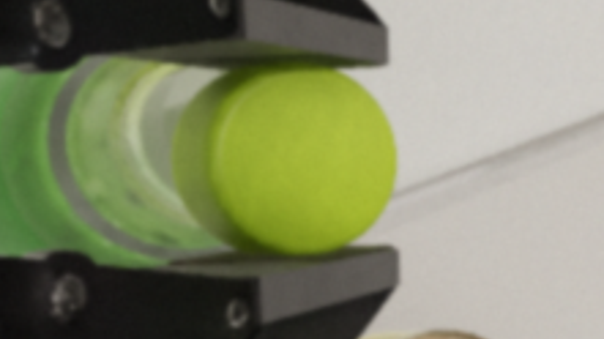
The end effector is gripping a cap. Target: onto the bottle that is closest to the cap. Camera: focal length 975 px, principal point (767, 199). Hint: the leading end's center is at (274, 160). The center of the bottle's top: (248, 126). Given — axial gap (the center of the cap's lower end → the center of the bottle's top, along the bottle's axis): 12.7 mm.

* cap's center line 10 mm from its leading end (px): (305, 159)
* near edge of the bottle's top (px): (168, 148)
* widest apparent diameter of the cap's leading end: 195 px
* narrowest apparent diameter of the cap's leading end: 188 px
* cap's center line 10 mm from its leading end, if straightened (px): (302, 152)
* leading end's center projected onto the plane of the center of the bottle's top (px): (241, 168)

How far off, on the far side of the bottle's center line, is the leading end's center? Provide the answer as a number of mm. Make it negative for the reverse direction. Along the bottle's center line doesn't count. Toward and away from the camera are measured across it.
-3.6

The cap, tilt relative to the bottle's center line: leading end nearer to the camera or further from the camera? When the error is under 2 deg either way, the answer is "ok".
ok

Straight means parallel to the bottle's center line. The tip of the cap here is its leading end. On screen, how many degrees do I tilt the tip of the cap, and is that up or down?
5.9°, down
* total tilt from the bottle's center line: 6.0 deg
